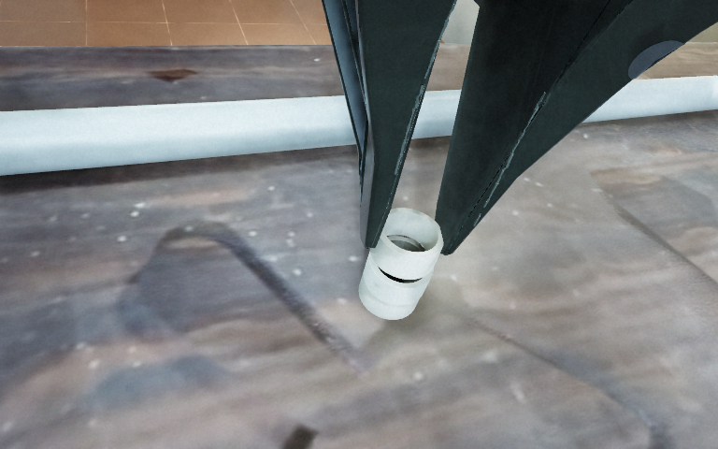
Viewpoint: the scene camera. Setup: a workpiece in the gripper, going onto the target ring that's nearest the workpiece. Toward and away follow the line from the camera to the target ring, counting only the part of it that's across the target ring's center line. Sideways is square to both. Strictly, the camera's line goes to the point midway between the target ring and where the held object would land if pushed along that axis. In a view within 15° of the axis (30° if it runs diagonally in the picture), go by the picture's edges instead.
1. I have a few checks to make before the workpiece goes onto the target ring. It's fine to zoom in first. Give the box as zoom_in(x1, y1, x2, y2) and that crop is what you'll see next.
zoom_in(340, 180, 470, 310)
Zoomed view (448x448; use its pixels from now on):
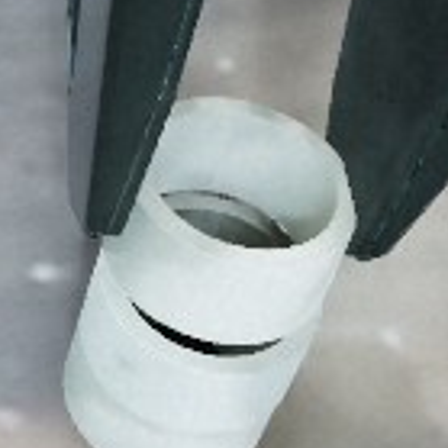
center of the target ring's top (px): [212, 280]
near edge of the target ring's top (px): [177, 365]
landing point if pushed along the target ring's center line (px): [209, 266]
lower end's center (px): [213, 256]
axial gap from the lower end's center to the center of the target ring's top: 2 mm

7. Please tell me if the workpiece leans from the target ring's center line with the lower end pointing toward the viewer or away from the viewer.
toward
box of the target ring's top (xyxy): [98, 192, 322, 376]

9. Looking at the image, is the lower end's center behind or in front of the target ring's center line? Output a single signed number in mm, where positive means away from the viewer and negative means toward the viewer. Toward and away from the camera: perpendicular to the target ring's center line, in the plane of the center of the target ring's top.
1
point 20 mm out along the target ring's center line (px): [271, 133]
